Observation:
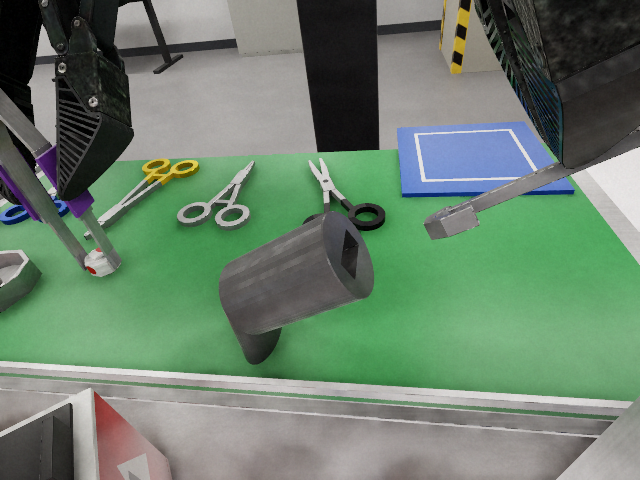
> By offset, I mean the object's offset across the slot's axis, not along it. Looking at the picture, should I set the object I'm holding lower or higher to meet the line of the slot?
higher

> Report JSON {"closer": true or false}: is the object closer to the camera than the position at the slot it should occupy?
{"closer": false}

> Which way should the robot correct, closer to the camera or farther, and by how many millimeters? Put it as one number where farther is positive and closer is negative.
-2.3 mm

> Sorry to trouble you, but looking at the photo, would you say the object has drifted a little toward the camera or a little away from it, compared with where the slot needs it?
away
